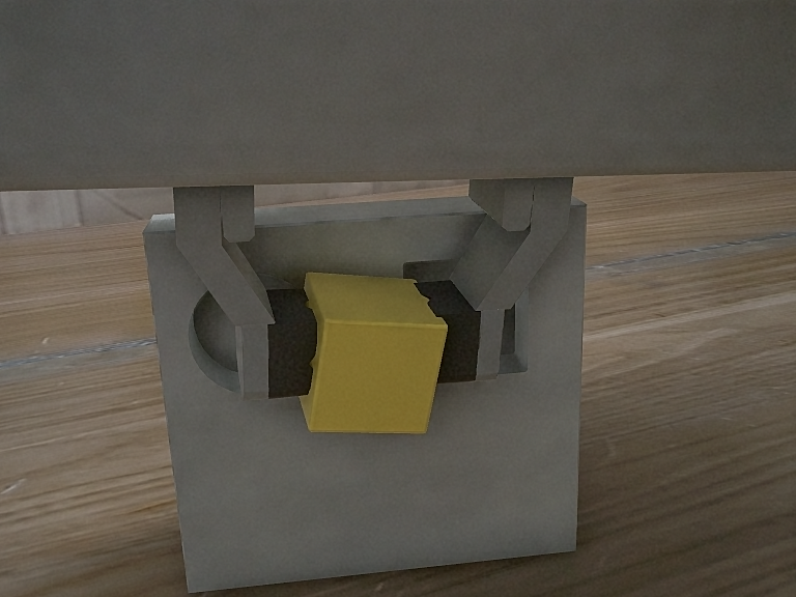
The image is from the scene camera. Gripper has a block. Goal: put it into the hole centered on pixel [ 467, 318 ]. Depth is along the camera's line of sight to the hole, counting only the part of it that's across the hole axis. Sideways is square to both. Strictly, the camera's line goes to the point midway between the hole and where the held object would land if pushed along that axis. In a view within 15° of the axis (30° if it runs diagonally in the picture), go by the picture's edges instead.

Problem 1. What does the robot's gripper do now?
Swing the block's tail end 4° left and 8° to the near side, pivoting on its leading end. Turn it 11° counterclockwise, as seen from its tail end. Shift the block 24 mm right and 10 mm to the far side. Then push it straight in.
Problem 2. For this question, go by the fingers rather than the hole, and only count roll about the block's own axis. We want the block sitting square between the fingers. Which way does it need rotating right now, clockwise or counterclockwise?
It needs rotating counterclockwise, by 7°.
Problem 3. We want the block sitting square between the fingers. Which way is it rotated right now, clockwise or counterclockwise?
Right now it's rotated clockwise, by 7°.
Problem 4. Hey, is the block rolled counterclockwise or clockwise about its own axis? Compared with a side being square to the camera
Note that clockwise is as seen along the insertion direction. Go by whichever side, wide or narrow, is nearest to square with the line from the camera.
Clockwise
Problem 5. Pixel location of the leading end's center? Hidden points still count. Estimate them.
[353, 326]
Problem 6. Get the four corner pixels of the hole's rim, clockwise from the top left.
[402, 262], [529, 253], [527, 371], [406, 382]
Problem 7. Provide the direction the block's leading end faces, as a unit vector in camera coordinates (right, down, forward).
[-0.24, -0.39, 0.89]
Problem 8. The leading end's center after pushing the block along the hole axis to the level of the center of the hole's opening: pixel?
[352, 322]
